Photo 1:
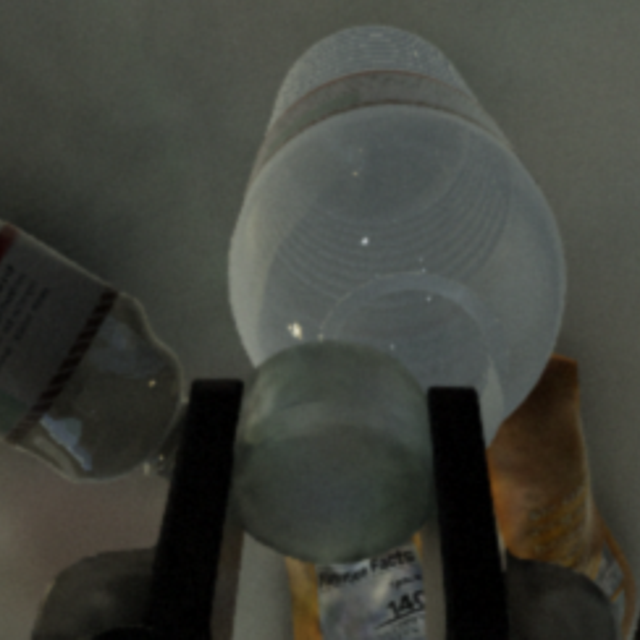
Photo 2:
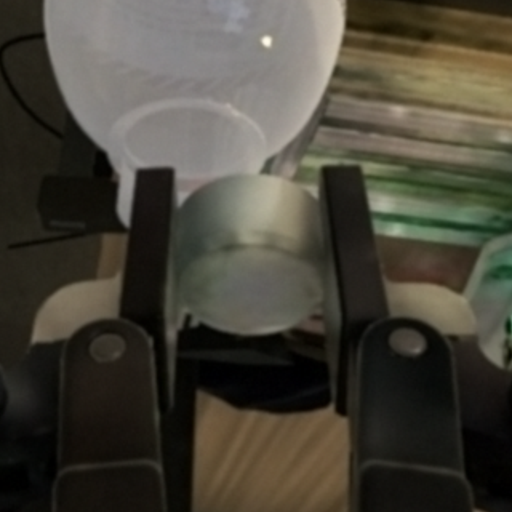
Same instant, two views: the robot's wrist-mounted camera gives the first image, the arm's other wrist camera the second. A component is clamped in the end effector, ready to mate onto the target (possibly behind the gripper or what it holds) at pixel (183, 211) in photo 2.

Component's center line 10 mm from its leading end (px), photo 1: (331, 471)
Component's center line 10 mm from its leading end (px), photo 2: (250, 272)
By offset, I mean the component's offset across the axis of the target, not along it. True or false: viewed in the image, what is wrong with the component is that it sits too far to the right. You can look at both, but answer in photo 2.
True
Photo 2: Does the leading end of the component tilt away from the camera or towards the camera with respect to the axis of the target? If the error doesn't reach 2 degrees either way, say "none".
Away
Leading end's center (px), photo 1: (331, 421)
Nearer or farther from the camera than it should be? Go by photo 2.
nearer
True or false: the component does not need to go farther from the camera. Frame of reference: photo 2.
False
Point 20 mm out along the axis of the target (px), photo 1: (430, 489)
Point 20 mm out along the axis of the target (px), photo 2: (179, 311)
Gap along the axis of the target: 3.7 mm
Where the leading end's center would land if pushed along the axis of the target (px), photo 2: (250, 211)
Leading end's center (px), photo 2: (251, 228)
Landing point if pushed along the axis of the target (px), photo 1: (331, 408)
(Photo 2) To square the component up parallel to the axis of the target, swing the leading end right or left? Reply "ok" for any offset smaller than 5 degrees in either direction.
ok
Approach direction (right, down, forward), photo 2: [0.03, -0.80, 0.59]
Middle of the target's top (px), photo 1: (417, 408)
